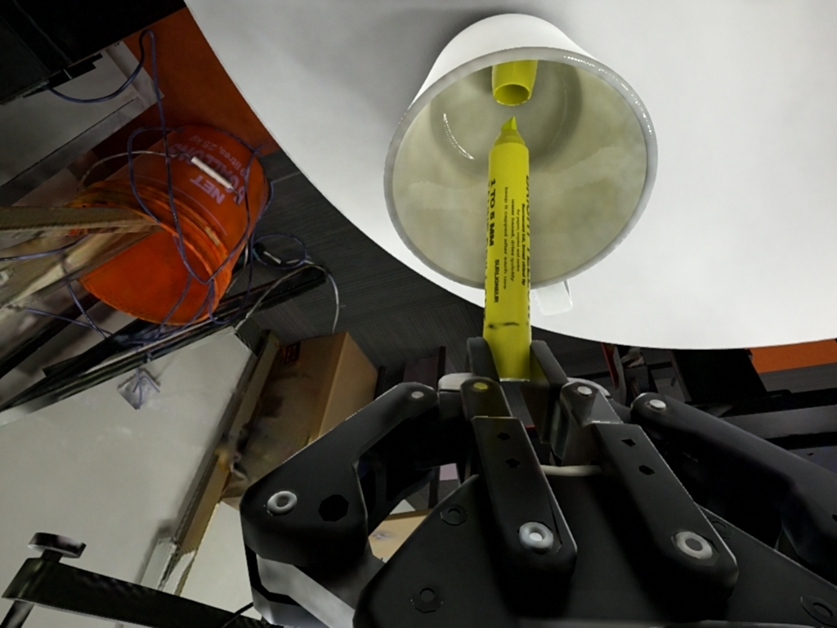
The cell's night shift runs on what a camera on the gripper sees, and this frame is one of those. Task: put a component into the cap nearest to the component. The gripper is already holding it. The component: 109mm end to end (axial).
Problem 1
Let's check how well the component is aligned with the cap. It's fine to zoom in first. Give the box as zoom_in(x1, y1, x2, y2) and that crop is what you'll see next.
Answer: zoom_in(440, 20, 590, 170)
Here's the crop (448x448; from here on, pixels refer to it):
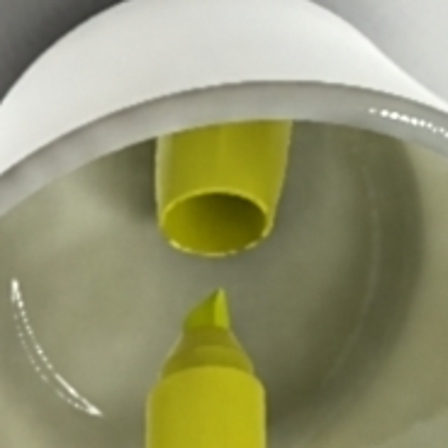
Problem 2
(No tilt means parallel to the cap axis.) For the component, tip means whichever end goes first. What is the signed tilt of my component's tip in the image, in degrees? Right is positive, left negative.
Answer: -4.5°
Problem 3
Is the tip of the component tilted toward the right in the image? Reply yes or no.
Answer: no
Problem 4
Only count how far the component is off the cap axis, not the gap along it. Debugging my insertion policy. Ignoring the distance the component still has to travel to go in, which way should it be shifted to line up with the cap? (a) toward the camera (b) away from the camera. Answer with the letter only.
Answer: b
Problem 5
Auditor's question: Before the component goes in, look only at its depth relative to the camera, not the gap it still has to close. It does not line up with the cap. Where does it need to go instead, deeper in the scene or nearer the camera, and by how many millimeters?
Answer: Deeper in the scene, 2.0 mm
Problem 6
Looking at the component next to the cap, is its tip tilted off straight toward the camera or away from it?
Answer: Its tip is tilted off away from the camera.
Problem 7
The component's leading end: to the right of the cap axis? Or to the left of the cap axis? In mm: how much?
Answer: right, 0.2 mm
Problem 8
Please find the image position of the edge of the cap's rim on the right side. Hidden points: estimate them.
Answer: (267, 224)
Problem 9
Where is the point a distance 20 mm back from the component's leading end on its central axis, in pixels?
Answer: (208, 424)
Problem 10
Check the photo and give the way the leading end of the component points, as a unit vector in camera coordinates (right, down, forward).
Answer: [0.05, -0.98, 0.18]
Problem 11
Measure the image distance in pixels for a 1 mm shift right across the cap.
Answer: 7.1
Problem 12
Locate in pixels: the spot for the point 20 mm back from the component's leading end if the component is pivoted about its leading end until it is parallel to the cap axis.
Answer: (196, 429)
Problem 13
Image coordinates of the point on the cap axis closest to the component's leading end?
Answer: (207, 301)
